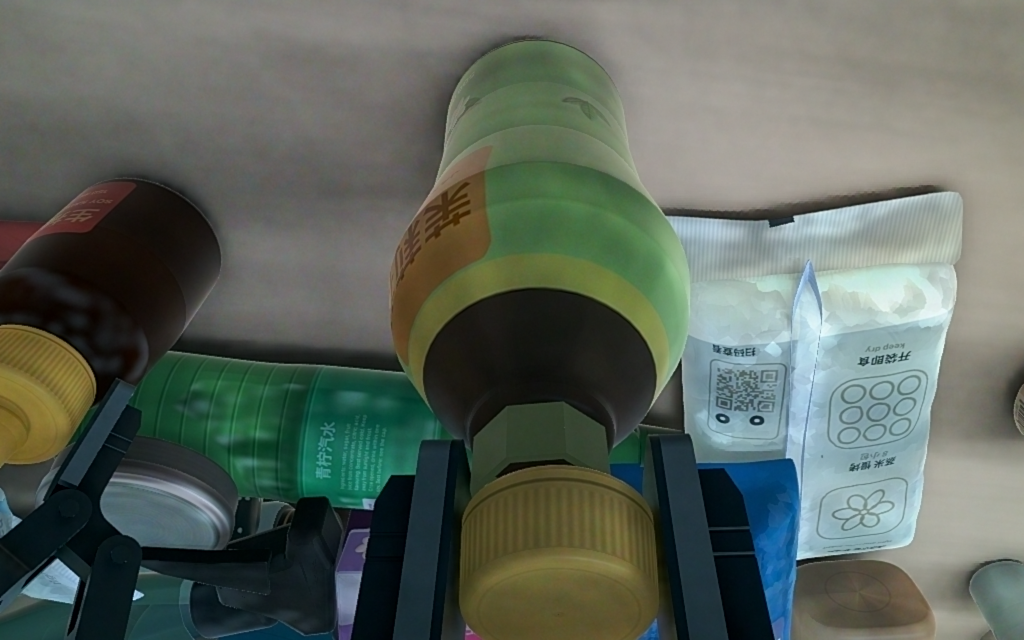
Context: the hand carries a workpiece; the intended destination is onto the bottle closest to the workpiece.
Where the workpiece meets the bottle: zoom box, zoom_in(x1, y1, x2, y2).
zoom_in(390, 310, 720, 640)
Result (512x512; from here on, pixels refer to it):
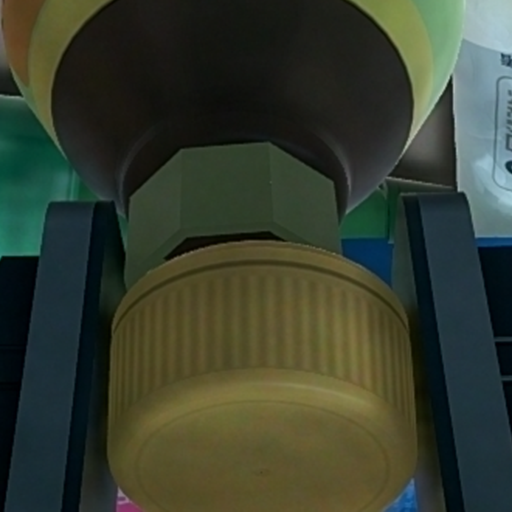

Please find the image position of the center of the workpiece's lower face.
(259, 331)

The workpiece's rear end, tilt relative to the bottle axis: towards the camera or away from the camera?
Away

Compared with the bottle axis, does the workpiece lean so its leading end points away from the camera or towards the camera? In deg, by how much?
4° towards

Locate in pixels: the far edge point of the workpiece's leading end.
(262, 414)

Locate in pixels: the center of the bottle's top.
(237, 301)

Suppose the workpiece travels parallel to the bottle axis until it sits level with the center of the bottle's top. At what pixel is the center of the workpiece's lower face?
(257, 282)

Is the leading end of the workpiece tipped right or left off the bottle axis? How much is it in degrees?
1° right

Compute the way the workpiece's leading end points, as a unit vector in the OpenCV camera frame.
[0.03, -0.63, 0.77]

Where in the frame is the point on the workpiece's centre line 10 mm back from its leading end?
(261, 414)

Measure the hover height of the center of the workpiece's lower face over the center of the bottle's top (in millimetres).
7.0

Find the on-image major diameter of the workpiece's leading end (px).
296

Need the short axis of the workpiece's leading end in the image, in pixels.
180

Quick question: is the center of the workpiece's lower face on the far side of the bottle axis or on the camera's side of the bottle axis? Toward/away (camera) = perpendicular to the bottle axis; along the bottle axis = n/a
Camera's side

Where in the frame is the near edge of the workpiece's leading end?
(256, 234)
